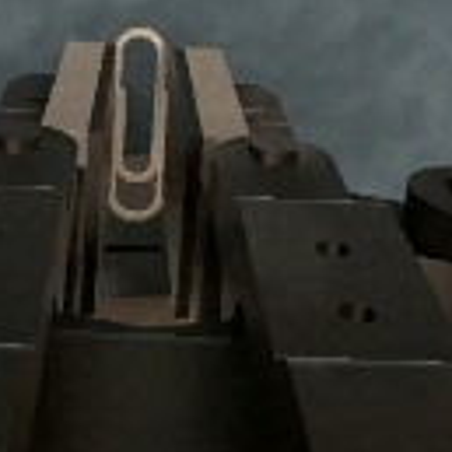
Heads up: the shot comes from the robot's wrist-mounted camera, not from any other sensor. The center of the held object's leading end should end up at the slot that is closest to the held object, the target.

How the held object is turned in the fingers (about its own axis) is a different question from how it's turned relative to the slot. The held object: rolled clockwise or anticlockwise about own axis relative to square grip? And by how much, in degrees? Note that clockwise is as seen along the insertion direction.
Hard to tell from this view: somewhere between 20° clockwise and 10° anticlockwise. A closer look or another angle would help.
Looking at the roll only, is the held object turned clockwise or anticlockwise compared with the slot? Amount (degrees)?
Unclear from this view: probably between 36° clockwise and 6° clockwise. I'd look again from closer, or from another side.
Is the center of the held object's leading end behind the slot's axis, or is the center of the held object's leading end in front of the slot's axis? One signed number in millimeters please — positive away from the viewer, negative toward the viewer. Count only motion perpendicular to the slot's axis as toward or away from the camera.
4.0
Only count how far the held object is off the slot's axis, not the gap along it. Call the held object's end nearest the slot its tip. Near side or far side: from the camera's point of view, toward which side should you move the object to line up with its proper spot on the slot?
Near side
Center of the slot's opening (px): (132, 248)
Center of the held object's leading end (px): (134, 219)
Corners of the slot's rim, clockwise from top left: (99, 246), (162, 244), (164, 250), (101, 252)
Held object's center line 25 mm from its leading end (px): (143, 53)
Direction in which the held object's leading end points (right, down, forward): [-0.06, 0.93, 0.37]
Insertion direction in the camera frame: [-0.05, 0.92, 0.38]
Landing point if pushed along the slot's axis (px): (133, 235)
